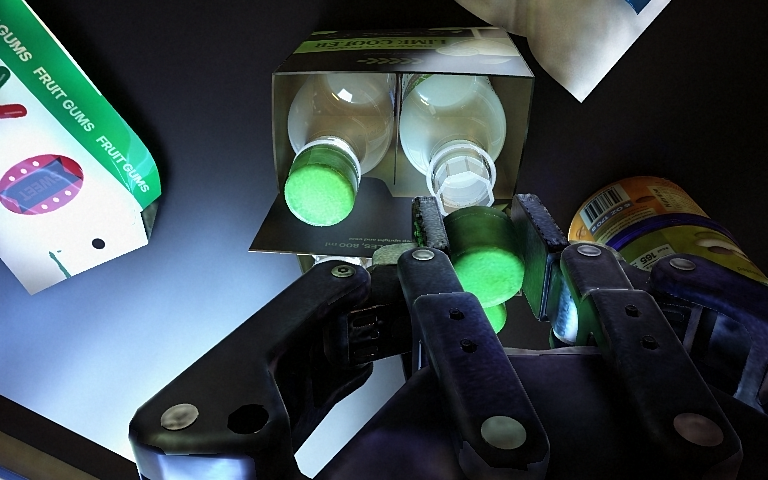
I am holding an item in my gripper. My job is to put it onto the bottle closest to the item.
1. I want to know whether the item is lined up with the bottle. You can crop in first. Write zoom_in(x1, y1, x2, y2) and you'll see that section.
zoom_in(390, 130, 580, 320)
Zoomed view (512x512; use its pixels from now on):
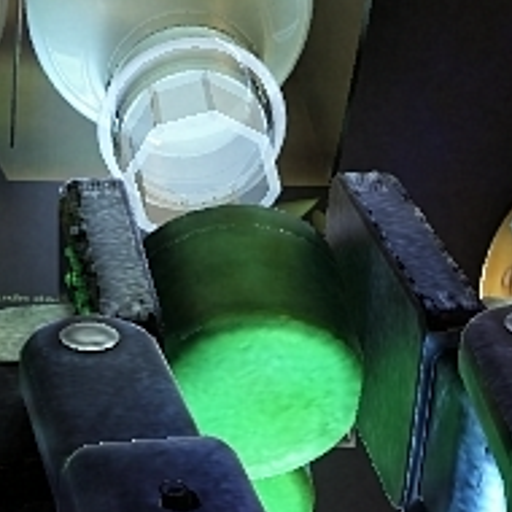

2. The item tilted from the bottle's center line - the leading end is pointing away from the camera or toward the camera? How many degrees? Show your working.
If it were straight, the item would be seen about 31° from end-on
It's seen about 41° from end-on
Its rear end leans 41 - 31 = 10° away from the camera, so its leading end points toward the camera
Final answer: Toward, 10°

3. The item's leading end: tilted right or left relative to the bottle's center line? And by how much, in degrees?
Left, 1°

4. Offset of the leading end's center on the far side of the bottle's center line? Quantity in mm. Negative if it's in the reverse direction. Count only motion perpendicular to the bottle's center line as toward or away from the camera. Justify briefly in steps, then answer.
Leading end at [225, 295], bottle at [202, 182]
Gap along the axis ≈ 32.6 mm
Pushed straight on, it lands at [201, 167]
Its miss has a component of 14.7 px toward the camera
Scale that way ≈ 6.83 px/mm
Offset = 14.7 / 6.83 = 2.2 mm
Final answer: -2.2

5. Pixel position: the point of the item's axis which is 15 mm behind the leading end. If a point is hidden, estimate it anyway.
[245, 386]

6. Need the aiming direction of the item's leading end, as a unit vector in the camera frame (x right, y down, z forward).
[-0.02, -0.64, 0.77]

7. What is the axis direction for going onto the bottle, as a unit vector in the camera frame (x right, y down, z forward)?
[0.04, -0.51, 0.86]
